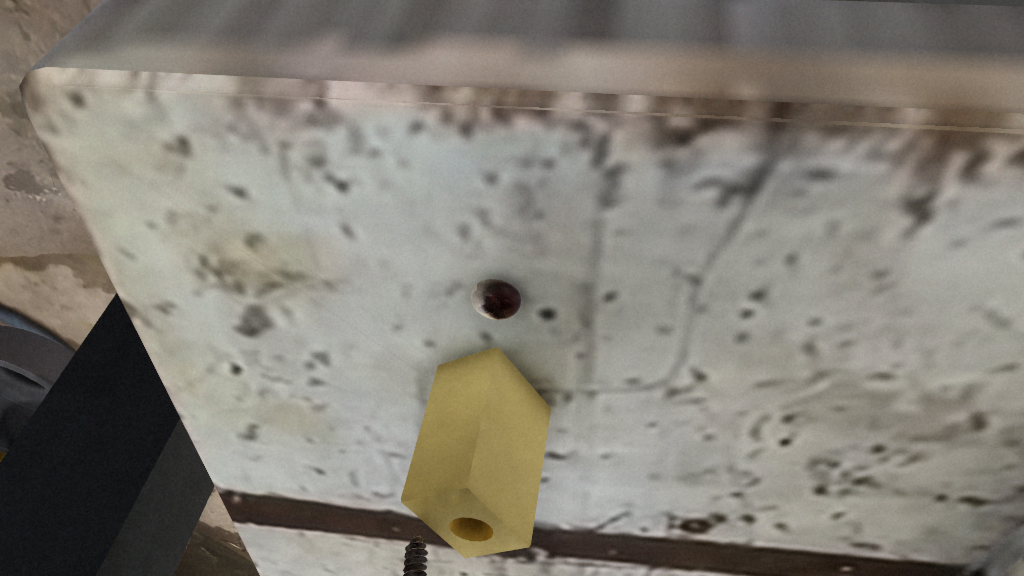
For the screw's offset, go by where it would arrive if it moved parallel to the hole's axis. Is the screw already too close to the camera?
No
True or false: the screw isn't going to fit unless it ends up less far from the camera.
True
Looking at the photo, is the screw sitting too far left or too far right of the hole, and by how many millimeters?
Too far left, 9.6 mm
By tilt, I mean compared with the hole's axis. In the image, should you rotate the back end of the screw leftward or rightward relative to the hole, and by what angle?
Leftward, 9°
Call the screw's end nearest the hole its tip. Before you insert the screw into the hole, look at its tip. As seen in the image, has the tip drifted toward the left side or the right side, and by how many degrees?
The left side, 9 degrees
